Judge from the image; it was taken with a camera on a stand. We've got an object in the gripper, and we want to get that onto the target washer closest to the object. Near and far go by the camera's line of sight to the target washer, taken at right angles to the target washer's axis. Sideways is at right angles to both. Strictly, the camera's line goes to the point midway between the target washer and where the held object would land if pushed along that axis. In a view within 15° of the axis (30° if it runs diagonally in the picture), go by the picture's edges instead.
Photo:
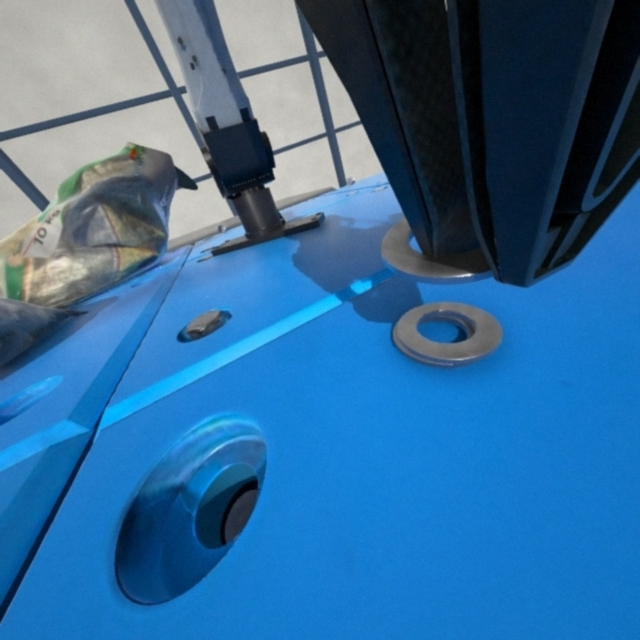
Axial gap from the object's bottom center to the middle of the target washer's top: 3.1 cm
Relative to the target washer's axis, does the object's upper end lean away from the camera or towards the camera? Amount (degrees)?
Towards, 13 degrees
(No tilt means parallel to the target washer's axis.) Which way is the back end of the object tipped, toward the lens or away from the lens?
Toward the lens
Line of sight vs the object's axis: 57 degrees
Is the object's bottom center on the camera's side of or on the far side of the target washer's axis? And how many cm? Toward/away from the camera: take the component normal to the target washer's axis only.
Camera's side, 0.8 cm
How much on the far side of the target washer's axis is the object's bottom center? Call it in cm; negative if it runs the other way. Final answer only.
-0.8
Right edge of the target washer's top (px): (503, 327)
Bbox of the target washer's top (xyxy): [396, 300, 503, 358]
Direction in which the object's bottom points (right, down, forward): [0.35, 0.63, 0.69]
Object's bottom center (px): (449, 241)
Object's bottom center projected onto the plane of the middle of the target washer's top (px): (444, 340)
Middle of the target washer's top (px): (444, 324)
